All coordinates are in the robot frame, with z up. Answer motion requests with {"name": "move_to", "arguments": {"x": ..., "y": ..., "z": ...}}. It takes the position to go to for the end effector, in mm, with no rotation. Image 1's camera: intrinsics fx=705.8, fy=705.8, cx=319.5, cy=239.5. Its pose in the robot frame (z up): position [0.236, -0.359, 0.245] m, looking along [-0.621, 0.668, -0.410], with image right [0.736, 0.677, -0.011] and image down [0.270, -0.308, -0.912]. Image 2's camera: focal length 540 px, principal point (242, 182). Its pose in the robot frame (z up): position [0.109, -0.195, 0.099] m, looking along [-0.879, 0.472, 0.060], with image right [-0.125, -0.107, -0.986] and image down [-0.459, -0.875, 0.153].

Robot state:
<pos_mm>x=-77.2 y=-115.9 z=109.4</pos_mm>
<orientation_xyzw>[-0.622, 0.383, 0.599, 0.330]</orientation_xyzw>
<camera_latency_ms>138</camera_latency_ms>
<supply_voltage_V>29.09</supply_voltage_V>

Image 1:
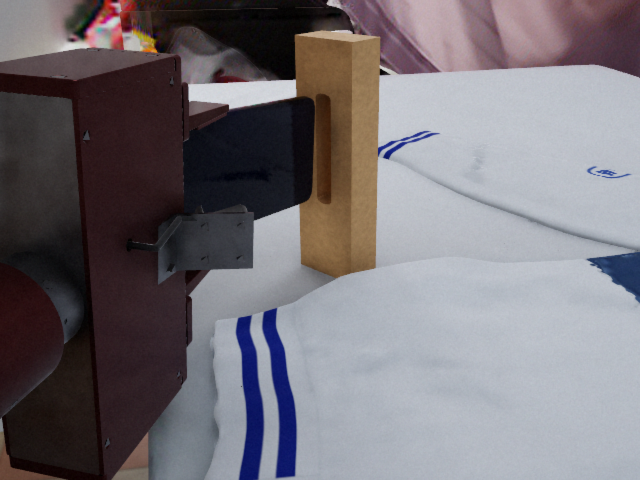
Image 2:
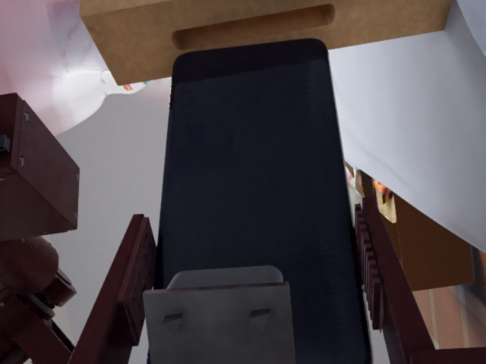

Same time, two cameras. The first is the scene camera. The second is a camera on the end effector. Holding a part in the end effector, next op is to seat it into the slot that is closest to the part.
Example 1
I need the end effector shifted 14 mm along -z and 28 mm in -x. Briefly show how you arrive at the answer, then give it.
Now at x=-77.2 y=-115.9 z=109.4
Move by x=-28.0 y=0.0 z=-14.0
x: -77.2 - 28.0 = -105.2
y: -115.9 + 0.0 = -115.9
z: 109.4 - 14.0 = 95.4
=> {"name": "move_to", "arguments": {"x": -105.2, "y": -115.9, "z": 95.4}}

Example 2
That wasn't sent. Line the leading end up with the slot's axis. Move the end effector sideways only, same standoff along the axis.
{"name": "move_to", "arguments": {"x": -74.7, "y": -115.9, "z": 105.8}}
